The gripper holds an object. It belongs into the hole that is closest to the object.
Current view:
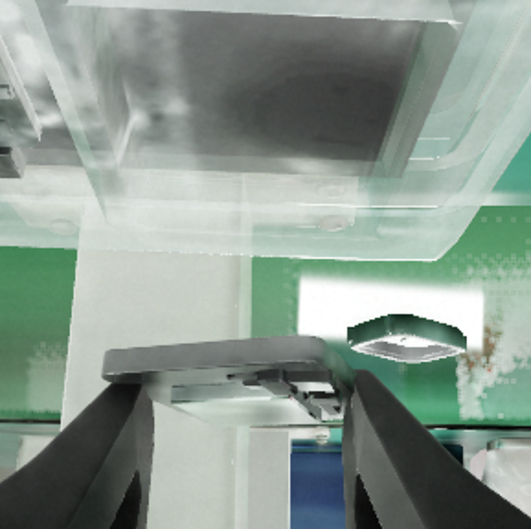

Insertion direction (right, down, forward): [0.03, -0.94, 0.35]
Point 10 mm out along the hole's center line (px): [258, 210]

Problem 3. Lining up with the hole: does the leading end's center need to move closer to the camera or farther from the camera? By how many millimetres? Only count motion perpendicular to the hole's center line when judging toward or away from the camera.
2.7 mm closer

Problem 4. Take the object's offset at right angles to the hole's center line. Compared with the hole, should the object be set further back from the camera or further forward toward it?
Further forward

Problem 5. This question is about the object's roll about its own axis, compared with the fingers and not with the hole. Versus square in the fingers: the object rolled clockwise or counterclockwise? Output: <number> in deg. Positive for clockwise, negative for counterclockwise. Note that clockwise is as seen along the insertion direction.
-20
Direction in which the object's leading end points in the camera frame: [0.01, -0.94, 0.35]
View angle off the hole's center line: 62°
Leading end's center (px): [253, 375]
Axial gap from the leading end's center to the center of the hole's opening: 34.2 mm
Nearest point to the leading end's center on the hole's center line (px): [253, 371]

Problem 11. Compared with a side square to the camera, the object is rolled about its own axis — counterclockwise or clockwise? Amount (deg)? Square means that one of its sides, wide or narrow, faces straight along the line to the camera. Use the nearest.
20° counterclockwise
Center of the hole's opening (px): [260, 150]
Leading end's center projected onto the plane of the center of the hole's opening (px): [260, 158]

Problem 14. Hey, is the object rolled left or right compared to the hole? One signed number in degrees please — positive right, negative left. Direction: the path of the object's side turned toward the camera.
-21
